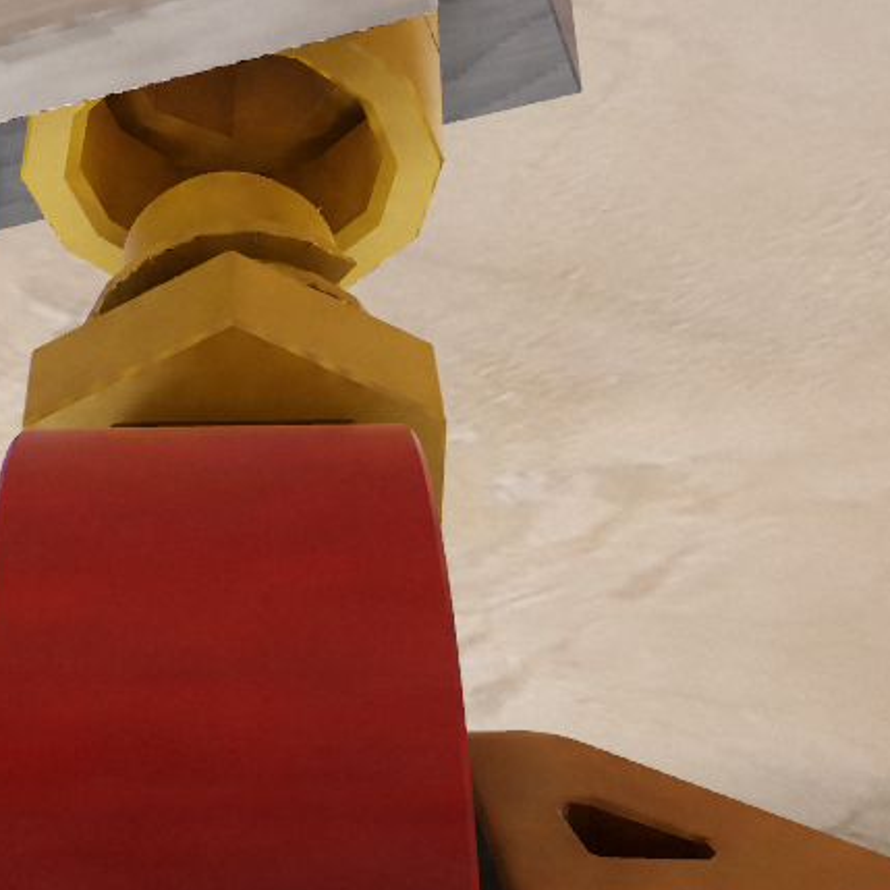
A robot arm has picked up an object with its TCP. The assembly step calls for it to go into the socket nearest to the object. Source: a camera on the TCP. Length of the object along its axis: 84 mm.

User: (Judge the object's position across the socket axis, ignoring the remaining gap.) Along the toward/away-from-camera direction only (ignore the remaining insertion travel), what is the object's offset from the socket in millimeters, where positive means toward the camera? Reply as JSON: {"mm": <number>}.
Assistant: {"mm": -4}
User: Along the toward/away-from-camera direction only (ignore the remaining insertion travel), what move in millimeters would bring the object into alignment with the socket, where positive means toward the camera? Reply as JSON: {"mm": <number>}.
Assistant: {"mm": 4}
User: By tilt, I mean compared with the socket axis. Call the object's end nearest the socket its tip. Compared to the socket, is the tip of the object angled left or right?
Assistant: Left.
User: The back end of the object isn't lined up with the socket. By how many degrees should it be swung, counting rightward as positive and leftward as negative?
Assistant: -2°
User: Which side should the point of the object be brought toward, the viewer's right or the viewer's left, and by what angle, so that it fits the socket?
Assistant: The viewer's right, 2°
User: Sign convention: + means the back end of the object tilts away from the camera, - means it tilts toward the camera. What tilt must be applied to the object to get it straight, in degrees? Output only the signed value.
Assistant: +14
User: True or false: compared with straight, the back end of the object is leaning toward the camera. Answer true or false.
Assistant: true
